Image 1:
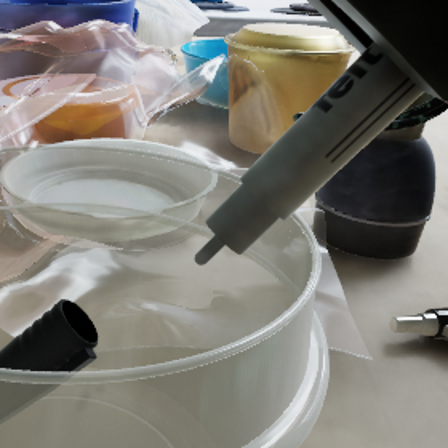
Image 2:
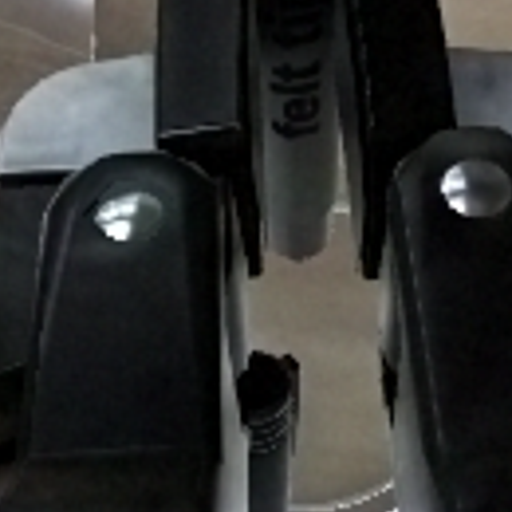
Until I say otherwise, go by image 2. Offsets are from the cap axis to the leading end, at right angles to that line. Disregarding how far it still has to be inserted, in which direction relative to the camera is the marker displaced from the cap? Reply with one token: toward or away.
away
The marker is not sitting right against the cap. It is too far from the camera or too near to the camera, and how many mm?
Too far from the camera, by 1 mm.
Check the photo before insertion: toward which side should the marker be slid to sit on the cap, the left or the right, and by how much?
The left, 8 mm
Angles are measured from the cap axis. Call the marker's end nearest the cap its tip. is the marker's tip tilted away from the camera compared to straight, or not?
yes
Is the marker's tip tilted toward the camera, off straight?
No.
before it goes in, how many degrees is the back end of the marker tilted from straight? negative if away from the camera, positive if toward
+7°
